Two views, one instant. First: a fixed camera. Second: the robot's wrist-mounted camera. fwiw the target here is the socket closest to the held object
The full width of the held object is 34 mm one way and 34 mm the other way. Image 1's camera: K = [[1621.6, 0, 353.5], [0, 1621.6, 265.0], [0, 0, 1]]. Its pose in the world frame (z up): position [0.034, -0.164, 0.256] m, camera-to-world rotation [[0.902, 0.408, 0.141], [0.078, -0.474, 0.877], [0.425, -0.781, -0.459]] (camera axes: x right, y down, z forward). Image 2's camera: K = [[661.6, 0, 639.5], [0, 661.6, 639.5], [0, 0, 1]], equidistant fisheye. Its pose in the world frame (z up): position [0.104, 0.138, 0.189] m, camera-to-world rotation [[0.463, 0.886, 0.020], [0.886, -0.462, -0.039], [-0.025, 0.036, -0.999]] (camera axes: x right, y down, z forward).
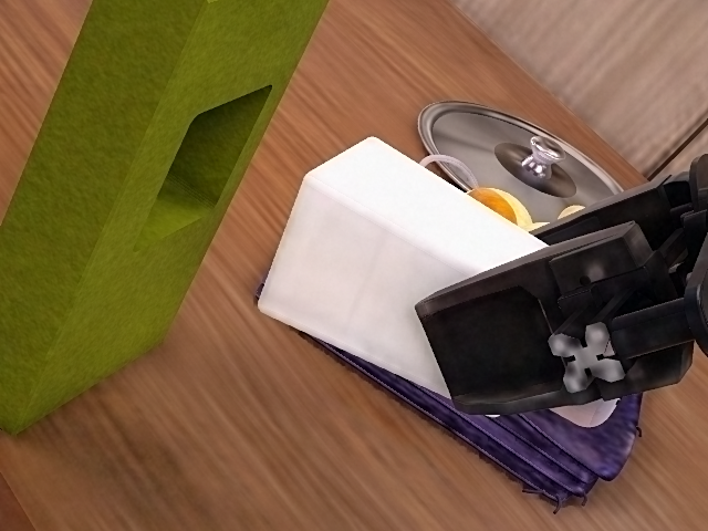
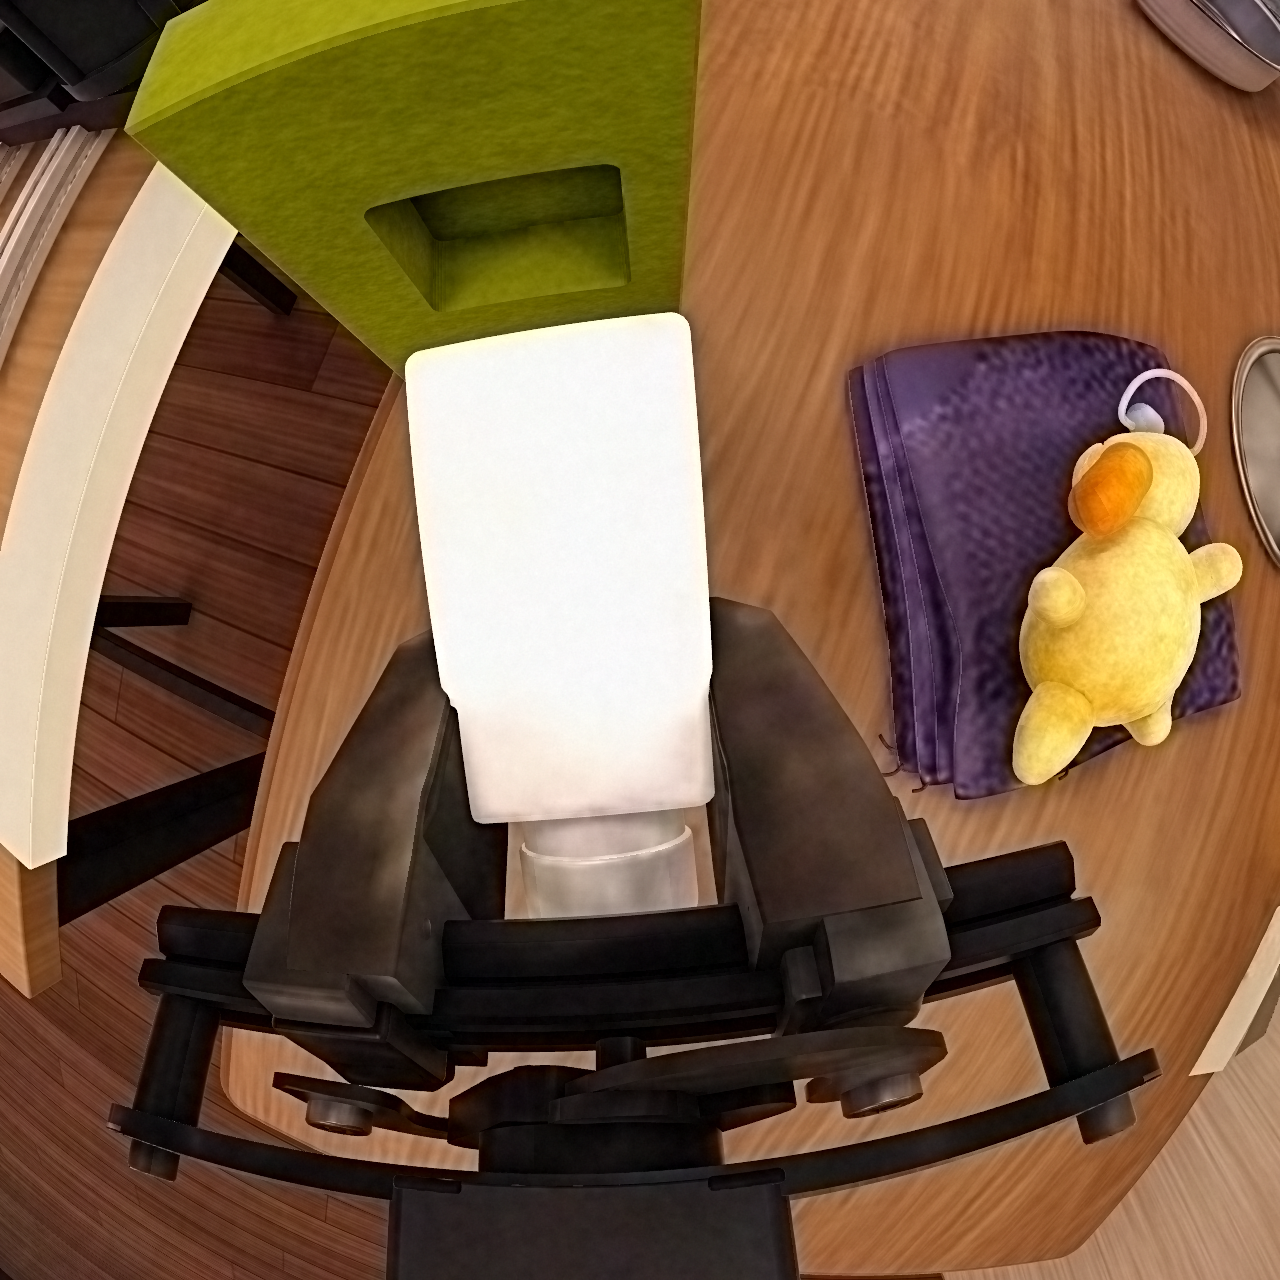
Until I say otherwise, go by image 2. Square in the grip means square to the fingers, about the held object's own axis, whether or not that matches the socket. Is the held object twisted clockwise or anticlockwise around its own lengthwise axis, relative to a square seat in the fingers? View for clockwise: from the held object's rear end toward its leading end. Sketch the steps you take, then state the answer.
Across its leading end, its midline runs from (444, 404) to (684, 370)
Square in the fingers, that would run from (443, 402) to (684, 372)
So it's rolled about 2° anticlockwise
Answer: Anticlockwise
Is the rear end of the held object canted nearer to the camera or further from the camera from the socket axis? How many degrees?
6 degrees nearer
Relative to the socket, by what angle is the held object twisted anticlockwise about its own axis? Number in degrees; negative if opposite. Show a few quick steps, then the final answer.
Across its leading end, its midline runs from (444, 404) to (684, 370)
Matched to the socket, that would run from (444, 404) to (684, 370)
So it's rolled about 0°
Answer: 0
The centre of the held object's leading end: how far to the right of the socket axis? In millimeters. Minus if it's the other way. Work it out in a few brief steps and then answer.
Leading end at (561, 385), socket at (511, 247)
Gap along the axis ≈ 24.7 mm
Pushed straight in, it lands at (552, 237)
Its miss has a component of 41.0 px to the right
Scale that way ≈ 6.69 px/mm
Offset = 41.0 / 6.69 = 6.1 mm
Answer: 6.1
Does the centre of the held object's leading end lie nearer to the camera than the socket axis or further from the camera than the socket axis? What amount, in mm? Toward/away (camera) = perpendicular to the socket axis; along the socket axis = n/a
2.1 mm nearer
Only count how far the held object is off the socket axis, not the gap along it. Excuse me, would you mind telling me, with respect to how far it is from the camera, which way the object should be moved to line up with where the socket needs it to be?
Farther from the camera
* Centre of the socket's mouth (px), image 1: (203, 167)
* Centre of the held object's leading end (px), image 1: (312, 219)
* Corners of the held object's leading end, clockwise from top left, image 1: (303, 170), (371, 131), (320, 262), (251, 311)
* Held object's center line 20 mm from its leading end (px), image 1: (394, 263)
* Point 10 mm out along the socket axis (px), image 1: (241, 193)
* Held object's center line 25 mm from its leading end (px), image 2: (576, 560)
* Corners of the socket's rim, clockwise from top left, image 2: (358, 210), (621, 162), (631, 285), (436, 314)
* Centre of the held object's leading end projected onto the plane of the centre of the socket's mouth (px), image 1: (220, 156)
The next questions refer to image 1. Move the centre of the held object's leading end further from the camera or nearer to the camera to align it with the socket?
Nearer
